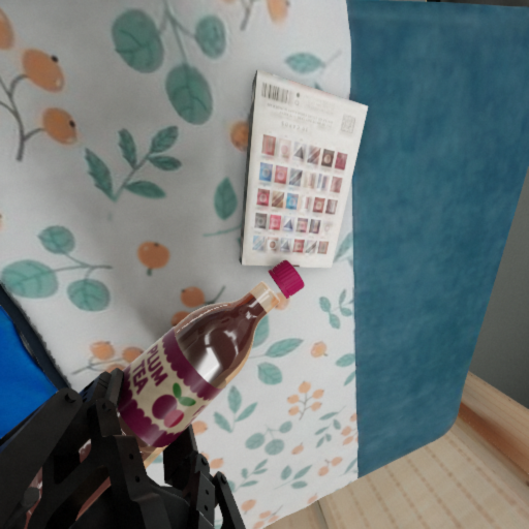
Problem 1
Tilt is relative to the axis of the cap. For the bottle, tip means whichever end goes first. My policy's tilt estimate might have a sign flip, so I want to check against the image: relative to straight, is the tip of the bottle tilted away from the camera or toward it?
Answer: The tip is tilted away from the camera.
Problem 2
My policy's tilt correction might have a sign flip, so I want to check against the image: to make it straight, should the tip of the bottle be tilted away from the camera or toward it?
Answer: The tip should be tilted toward the camera.
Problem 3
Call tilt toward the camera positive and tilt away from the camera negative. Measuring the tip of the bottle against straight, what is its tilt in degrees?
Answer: -12.6°
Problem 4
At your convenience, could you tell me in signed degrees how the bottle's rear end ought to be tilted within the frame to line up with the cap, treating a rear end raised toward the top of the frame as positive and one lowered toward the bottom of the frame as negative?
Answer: +7.1°
